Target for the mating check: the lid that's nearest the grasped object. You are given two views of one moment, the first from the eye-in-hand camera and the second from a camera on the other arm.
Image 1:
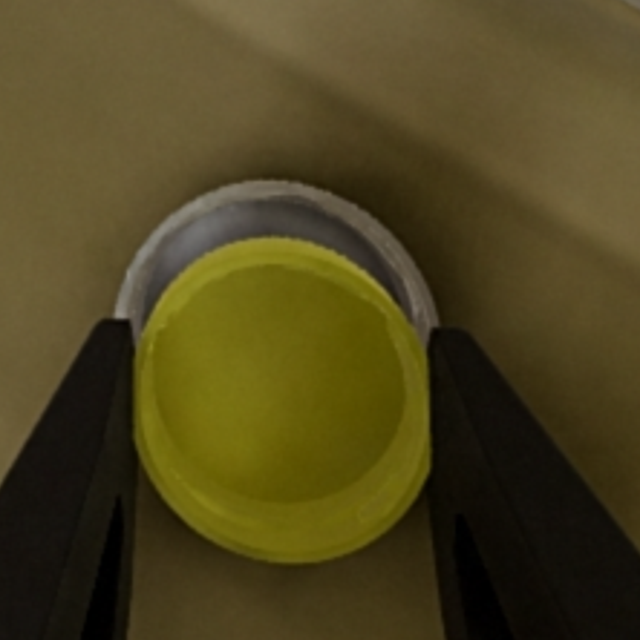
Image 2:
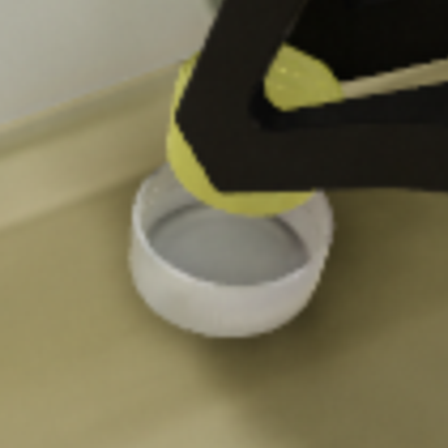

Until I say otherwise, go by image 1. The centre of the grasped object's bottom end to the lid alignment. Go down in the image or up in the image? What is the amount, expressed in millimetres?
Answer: 0.3 mm up
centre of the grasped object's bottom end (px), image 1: (276, 371)
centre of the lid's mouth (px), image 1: (273, 346)
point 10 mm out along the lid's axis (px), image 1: (276, 366)
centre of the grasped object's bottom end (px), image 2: (245, 158)
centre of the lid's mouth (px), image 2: (233, 215)
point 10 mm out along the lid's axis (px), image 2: (243, 163)
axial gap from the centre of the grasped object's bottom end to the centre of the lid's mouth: 11.0 mm
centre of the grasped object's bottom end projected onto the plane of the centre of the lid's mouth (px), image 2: (234, 216)
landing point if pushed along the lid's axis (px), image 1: (272, 348)
